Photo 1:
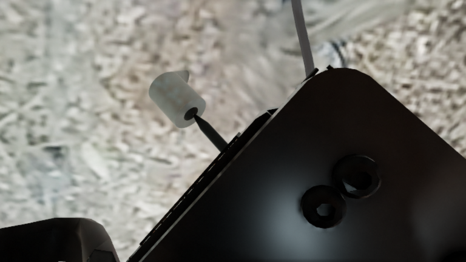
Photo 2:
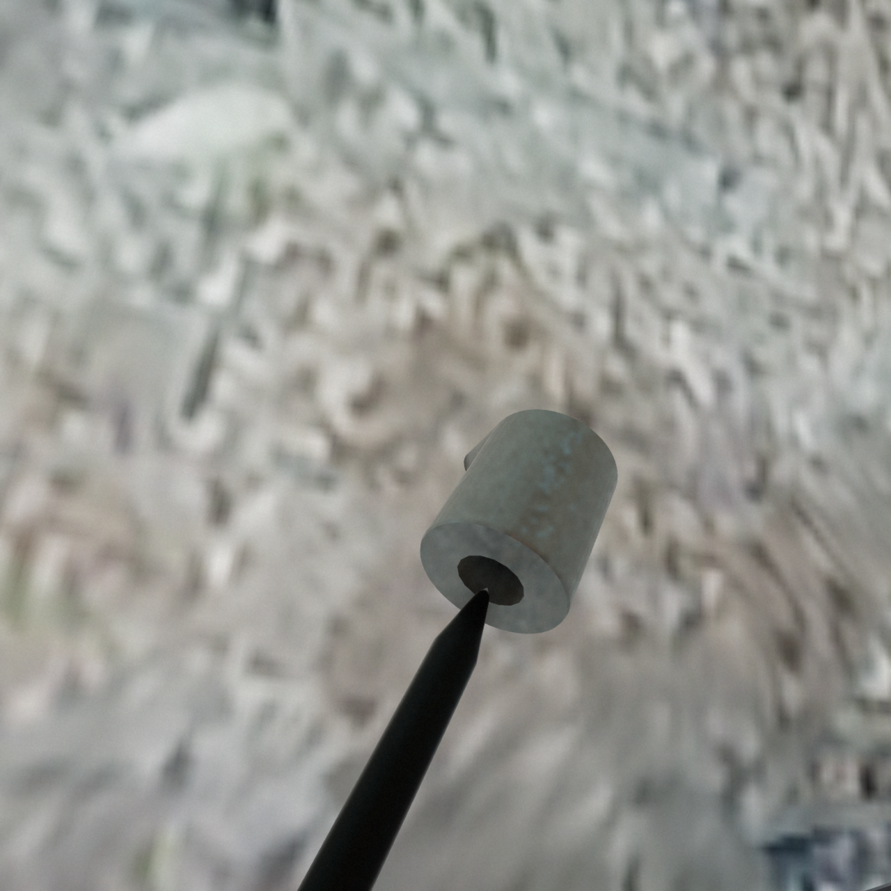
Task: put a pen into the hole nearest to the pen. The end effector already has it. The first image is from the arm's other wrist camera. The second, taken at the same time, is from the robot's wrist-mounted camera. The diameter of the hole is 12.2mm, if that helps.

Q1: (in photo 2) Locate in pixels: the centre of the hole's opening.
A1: (490, 581)
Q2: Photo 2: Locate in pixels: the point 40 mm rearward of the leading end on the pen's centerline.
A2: (367, 825)
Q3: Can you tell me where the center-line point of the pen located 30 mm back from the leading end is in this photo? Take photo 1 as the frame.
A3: (218, 142)
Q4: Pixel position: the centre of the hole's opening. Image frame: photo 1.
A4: (191, 113)
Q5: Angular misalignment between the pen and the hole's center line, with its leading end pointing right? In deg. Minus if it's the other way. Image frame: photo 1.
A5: 2
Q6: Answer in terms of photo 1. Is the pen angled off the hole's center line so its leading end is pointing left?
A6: no
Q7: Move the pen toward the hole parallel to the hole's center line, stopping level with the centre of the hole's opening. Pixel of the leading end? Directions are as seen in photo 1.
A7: (192, 113)
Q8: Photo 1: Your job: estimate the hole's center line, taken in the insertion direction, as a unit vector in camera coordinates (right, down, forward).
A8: [-0.68, -0.65, 0.33]
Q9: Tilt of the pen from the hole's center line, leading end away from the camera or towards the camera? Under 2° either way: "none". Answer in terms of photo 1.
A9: away
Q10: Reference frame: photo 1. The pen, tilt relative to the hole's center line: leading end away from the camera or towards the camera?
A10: away
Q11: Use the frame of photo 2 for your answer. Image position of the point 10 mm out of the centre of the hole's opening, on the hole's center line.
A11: (465, 628)
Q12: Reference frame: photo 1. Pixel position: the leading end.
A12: (193, 113)
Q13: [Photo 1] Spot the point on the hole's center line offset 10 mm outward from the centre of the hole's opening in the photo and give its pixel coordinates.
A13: (199, 122)
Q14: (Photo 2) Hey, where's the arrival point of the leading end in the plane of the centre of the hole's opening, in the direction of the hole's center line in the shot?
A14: (488, 585)
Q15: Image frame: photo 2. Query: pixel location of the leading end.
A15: (487, 587)
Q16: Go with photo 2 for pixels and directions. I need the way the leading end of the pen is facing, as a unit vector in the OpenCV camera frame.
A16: [0.42, -0.56, 0.71]
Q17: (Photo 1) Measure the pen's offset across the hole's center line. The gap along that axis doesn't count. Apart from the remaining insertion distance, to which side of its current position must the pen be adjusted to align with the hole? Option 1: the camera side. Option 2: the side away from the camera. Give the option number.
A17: 1
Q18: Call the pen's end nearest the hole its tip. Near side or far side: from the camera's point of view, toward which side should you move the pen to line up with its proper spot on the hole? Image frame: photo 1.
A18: Near side
